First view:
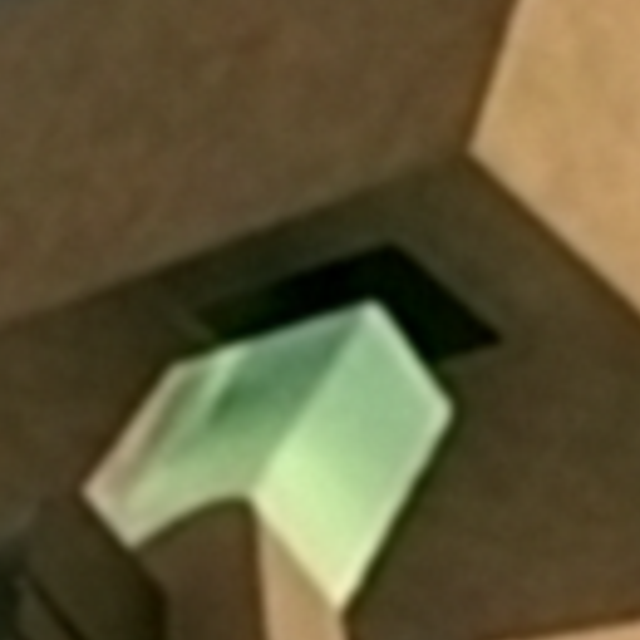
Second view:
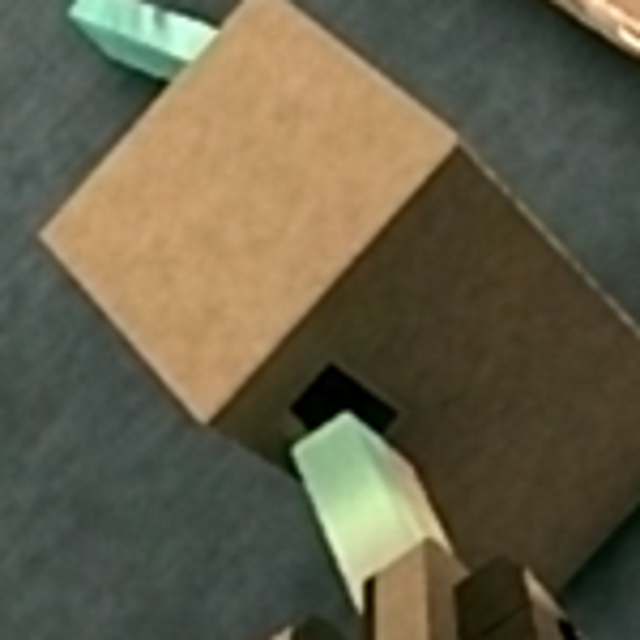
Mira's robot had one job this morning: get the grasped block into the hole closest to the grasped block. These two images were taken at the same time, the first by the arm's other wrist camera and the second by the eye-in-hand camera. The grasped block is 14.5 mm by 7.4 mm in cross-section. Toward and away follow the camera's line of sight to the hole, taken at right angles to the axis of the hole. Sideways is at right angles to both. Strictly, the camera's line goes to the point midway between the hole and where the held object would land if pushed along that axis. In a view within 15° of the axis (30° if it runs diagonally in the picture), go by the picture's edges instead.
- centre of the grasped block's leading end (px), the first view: (310, 386)
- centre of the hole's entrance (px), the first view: (343, 326)
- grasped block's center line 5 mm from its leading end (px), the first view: (269, 449)
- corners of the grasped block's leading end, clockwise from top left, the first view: (171, 363), (377, 296), (457, 410), (248, 469)
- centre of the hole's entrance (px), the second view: (339, 419)
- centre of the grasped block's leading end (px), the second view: (351, 455)
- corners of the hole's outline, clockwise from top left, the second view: (330, 361), (401, 413), (347, 472), (272, 425)
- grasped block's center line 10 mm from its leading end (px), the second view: (384, 529)
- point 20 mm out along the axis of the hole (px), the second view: (450, 536)
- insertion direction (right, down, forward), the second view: [-0.54, -0.54, 0.65]
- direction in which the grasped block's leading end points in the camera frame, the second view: [-0.31, -0.68, 0.67]
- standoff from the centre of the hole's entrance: 5.3 mm
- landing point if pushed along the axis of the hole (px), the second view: (323, 426)
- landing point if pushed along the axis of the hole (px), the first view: (339, 304)
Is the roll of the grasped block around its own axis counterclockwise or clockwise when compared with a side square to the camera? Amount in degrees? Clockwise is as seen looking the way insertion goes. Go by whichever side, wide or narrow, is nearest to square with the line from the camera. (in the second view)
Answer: counterclockwise, 16°
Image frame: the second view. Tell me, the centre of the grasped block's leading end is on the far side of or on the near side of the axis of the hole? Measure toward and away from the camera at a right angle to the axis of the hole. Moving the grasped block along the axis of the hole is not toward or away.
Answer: near side
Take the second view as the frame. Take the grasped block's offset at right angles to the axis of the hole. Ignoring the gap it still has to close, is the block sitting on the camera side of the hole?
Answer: Yes
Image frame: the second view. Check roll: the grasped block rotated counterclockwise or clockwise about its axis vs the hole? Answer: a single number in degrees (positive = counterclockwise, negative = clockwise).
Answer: -3
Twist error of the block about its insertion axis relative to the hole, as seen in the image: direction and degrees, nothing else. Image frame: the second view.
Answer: clockwise 3°
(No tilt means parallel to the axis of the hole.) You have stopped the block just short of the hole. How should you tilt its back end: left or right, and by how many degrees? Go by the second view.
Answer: Right, 16°
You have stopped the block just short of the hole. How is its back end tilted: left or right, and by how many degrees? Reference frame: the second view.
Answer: Left, 16°
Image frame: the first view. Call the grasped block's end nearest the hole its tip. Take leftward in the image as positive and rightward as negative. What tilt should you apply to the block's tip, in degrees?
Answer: 10°
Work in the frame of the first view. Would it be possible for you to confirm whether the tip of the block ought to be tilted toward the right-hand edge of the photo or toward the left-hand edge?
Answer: It ought to be tilted toward the left-hand edge.
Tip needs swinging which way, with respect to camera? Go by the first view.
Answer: Toward the camera.
